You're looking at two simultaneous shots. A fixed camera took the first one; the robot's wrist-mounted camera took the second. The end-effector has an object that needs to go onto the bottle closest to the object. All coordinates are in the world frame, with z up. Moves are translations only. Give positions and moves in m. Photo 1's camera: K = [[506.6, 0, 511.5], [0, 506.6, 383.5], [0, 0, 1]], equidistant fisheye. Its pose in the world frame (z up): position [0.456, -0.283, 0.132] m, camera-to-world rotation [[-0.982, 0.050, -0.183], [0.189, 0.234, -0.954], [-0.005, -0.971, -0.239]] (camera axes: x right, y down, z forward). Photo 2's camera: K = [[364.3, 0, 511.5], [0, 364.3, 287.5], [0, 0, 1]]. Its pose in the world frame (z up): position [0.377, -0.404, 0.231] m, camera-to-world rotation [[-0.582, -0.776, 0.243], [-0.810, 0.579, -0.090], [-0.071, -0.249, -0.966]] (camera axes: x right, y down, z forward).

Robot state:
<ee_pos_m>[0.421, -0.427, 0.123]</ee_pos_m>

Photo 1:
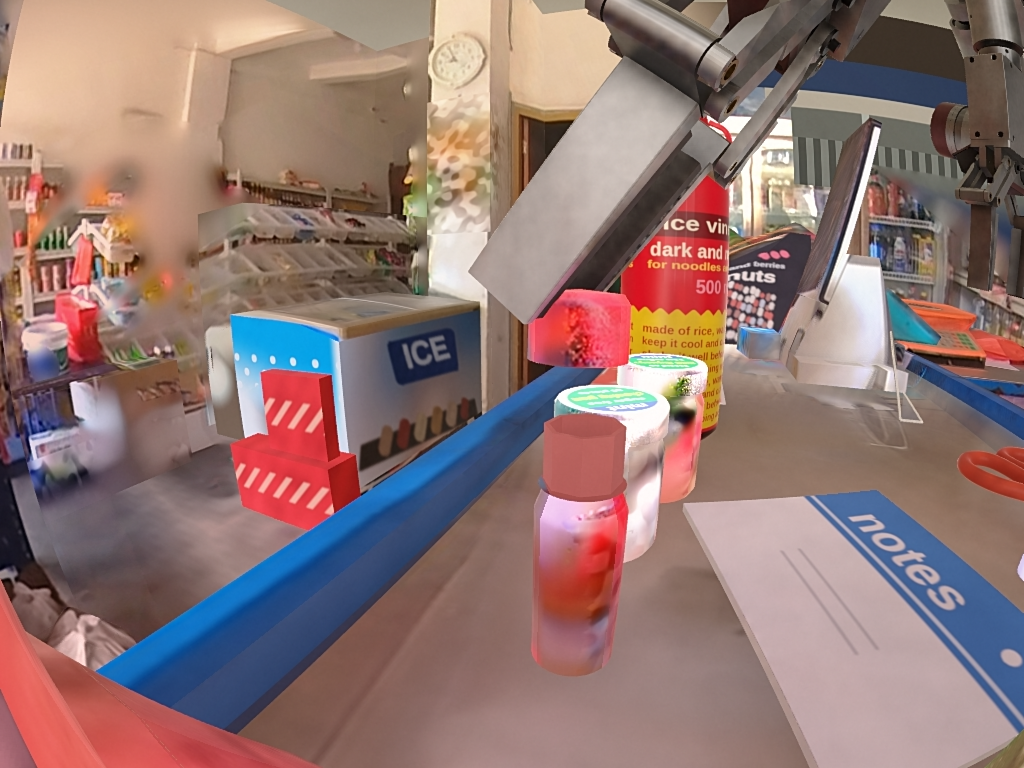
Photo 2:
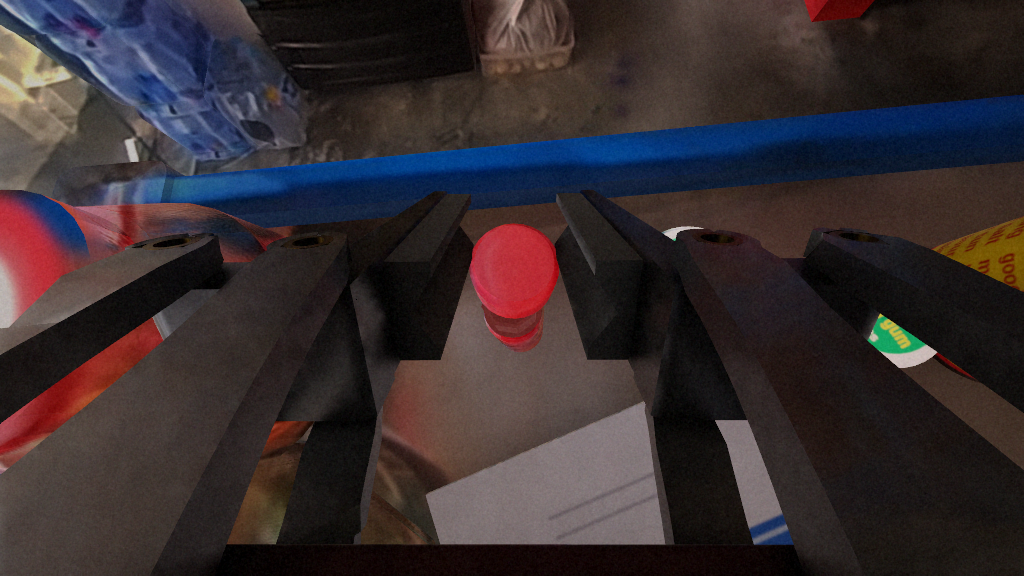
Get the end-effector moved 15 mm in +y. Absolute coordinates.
[0.421, -0.412, 0.123]
